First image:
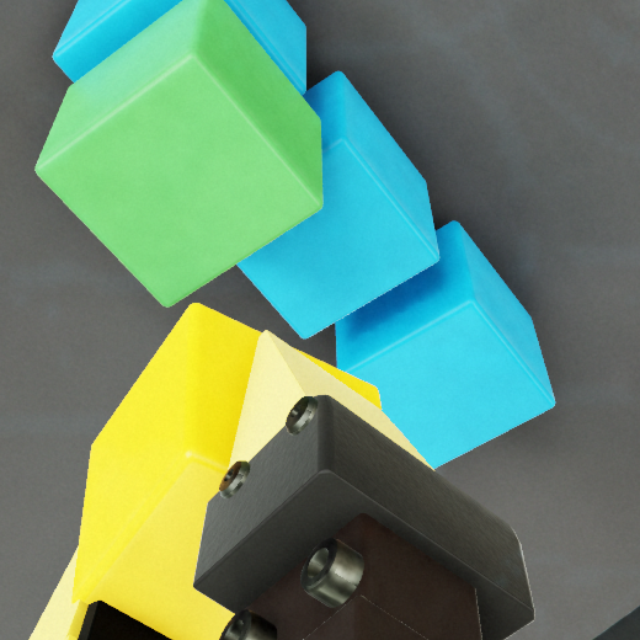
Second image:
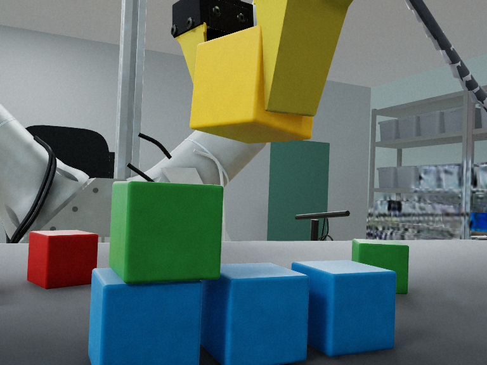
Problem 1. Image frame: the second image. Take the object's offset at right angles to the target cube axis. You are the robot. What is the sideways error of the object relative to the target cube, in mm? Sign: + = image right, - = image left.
-2.8 mm

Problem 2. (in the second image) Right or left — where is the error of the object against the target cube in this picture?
Left

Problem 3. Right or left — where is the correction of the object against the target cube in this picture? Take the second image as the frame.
Right

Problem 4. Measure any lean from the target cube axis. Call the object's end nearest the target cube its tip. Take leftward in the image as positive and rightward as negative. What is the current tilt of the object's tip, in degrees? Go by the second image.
2.6°

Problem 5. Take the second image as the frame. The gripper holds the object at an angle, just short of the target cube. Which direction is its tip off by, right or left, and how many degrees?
Left, 2.6 degrees

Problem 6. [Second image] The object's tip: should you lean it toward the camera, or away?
away

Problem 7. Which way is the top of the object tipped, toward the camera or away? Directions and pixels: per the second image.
away

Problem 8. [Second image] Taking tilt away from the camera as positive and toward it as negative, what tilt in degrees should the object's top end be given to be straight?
-3.0°

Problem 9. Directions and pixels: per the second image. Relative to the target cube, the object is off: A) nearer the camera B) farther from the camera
A
